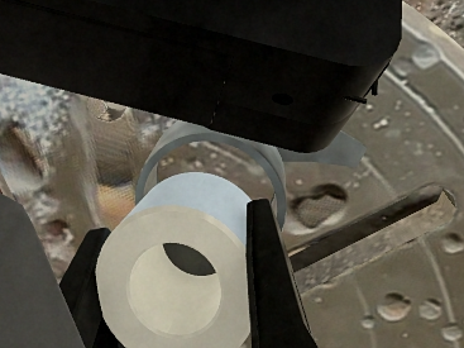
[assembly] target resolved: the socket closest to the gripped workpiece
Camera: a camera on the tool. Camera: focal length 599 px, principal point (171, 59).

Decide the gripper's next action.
Tilt the gripped workpiece's back end 4.1 degrees right and 6.3 degrees away from the camera, pivoting on its leading end. Move the gripped workpiece 7.5 mm toward the camera. Then guide it straight in.

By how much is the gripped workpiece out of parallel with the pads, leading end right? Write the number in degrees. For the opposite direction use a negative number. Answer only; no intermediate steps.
0.1
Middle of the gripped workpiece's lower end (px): (199, 237)
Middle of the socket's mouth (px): (208, 205)
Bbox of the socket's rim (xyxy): [142, 140, 277, 268]
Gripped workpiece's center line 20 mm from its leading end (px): (184, 267)
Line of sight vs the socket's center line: 24.1 degrees
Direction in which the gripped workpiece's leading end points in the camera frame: [0.20, -0.04, 0.98]
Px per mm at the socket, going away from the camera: 3.6
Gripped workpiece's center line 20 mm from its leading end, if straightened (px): (188, 278)
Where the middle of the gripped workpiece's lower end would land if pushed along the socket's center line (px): (200, 231)
